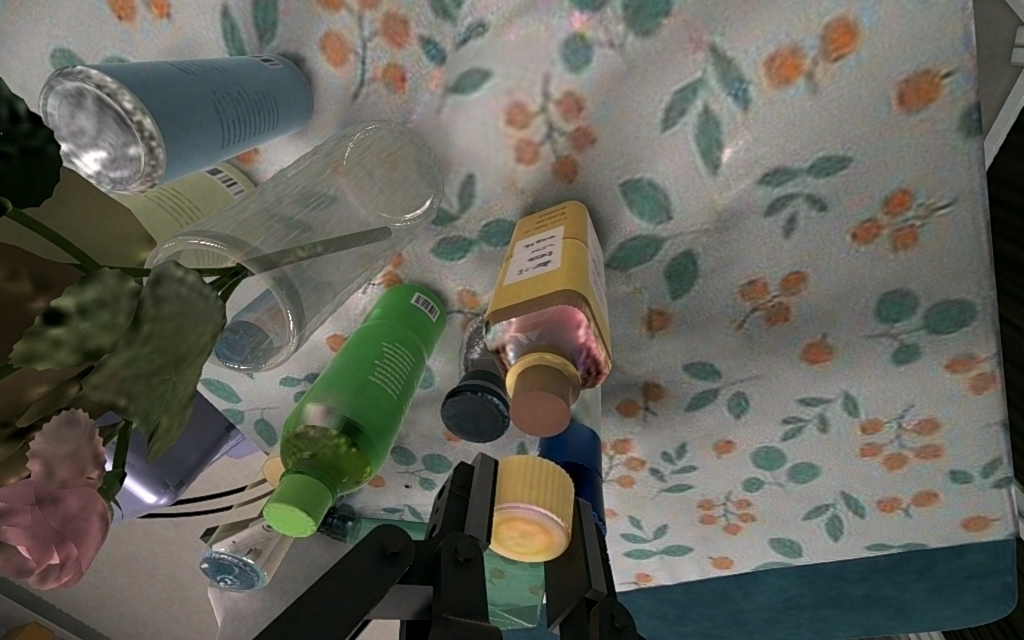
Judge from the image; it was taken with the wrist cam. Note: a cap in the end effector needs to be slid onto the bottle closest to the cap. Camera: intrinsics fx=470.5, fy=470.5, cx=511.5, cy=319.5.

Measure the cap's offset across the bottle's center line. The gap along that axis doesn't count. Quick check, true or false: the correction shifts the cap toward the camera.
False
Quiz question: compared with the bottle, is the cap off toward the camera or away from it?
Toward it
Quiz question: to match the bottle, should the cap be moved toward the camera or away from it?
Away from it
